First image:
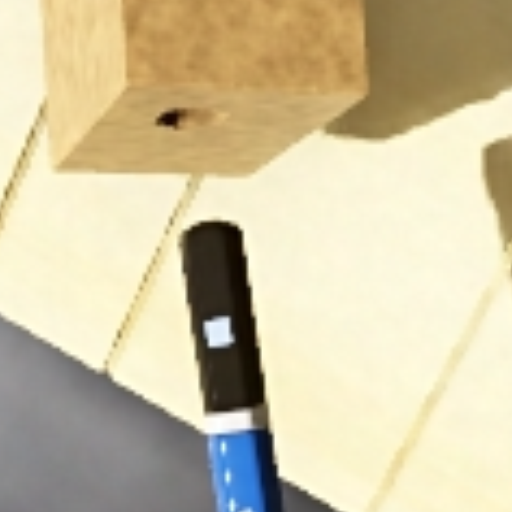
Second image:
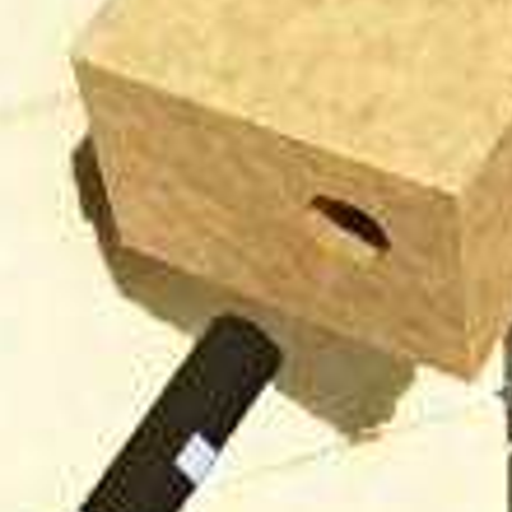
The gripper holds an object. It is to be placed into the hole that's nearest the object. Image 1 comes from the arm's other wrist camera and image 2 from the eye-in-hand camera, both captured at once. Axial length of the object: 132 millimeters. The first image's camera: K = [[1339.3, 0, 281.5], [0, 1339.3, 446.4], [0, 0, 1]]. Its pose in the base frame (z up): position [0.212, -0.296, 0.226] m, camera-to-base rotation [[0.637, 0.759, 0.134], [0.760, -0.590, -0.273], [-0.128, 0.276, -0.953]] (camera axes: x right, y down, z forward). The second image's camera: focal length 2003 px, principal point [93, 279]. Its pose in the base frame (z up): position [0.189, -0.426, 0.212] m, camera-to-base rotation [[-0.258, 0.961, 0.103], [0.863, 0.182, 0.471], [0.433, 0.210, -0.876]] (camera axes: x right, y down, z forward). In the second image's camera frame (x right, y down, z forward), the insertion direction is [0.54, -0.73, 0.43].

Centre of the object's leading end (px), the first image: [207, 221]
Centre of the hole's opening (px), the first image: [191, 118]
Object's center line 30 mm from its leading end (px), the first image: [244, 466]
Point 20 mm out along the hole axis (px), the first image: [201, 286]
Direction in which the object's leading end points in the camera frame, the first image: [-0.15, -0.99, -0.07]
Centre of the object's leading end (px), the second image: [254, 329]
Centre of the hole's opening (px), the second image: [346, 230]
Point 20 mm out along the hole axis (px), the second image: [231, 400]
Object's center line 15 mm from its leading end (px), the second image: [159, 465]
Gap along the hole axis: 12 mm
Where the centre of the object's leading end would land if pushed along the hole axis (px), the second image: [318, 234]
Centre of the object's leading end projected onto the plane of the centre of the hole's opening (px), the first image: [201, 126]
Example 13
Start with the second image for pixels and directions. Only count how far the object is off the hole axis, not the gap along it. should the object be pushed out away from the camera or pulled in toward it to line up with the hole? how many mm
pulled in toward the camera, 3 mm
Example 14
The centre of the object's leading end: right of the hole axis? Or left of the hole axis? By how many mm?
Left, 2 mm
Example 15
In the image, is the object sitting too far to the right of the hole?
No
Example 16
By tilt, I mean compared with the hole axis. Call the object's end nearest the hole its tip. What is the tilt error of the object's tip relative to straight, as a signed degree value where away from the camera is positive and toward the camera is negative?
-7°
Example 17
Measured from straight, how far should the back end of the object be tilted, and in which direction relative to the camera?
7°, toward the camera
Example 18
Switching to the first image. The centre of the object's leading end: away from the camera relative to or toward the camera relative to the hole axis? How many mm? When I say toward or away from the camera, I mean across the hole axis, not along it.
Away, 4 mm
